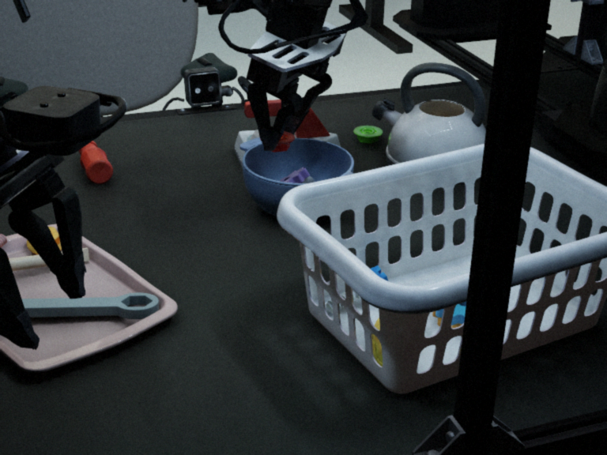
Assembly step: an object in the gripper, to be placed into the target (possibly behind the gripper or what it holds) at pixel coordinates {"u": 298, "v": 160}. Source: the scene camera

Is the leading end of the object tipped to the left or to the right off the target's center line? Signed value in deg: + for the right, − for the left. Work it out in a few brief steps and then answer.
Leading end at (277, 147)
10 mm back along its center line: (277, 138)
If it were straight, that would be at (277, 138)
The difference has a component of 0.2 px to the left
At about 0.94 px/mm, that's 0.2 / 0.94 = 0.2 mm
Its top leans asin(0.2 / 10) = 1° that way, so its leading end points to the right
Final answer: 1
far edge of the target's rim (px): (298, 139)
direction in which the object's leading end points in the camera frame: [0.00, 0.89, 0.46]
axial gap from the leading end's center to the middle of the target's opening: 12.0 mm
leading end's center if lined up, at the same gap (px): (298, 149)
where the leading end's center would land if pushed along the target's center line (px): (277, 157)
